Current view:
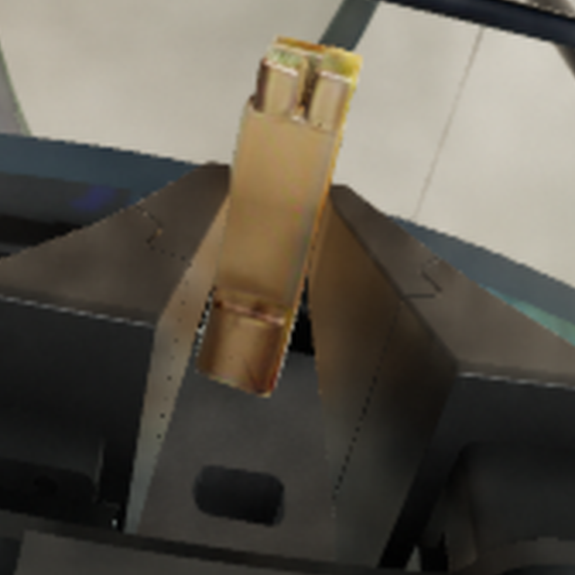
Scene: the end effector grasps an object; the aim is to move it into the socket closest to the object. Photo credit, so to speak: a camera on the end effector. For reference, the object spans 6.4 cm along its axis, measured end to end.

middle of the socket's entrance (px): (239, 494)
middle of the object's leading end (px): (237, 372)
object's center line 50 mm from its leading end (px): (293, 136)
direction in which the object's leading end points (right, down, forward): [-0.22, 0.86, 0.46]
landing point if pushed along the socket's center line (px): (209, 493)
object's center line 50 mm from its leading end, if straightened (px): (296, 123)
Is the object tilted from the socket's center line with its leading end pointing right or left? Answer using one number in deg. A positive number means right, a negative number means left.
0
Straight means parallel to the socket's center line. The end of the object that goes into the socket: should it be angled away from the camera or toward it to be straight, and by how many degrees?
Toward the camera, 5°
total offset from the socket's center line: 6.0 mm
